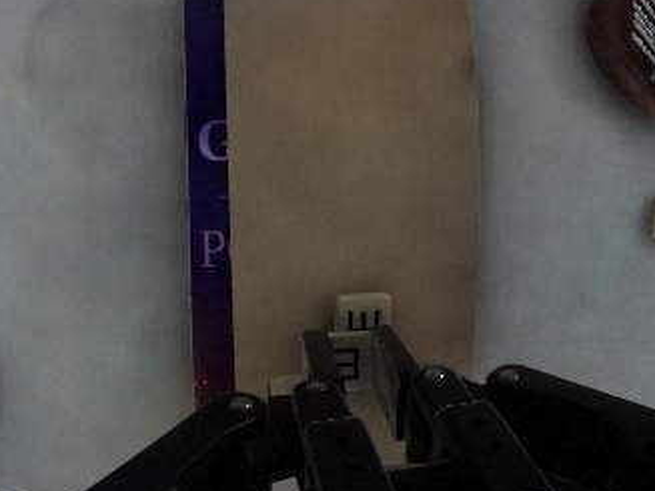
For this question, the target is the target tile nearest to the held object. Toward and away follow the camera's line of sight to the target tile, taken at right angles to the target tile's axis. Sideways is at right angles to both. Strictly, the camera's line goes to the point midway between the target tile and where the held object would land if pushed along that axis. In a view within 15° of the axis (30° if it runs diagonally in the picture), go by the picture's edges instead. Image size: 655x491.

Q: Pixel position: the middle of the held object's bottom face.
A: (344, 359)
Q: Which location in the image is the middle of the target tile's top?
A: (363, 322)
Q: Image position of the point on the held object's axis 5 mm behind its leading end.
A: (346, 363)
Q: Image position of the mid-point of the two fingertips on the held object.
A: (345, 356)
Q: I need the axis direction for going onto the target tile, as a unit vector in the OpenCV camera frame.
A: [0.07, -0.09, 0.99]
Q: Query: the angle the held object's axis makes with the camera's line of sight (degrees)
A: 21 degrees
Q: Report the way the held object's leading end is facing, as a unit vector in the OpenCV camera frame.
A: [0.01, -0.08, 1.00]
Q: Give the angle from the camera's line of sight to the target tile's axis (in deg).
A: 18 degrees
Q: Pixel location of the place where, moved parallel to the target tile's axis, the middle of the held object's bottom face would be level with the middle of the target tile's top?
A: (341, 350)
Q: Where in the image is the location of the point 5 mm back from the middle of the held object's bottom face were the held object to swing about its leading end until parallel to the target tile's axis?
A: (346, 364)
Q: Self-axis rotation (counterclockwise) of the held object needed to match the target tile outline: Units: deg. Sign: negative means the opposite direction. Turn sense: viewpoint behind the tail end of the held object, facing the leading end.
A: 0
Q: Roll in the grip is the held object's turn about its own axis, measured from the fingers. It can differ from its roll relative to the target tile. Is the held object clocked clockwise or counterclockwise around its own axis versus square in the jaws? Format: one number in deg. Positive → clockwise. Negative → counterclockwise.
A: 2
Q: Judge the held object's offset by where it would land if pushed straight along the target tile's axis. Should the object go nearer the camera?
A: Yes
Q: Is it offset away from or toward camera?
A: Away
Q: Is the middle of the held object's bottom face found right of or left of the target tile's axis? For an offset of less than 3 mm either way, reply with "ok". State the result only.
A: Left
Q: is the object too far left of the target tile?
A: yes
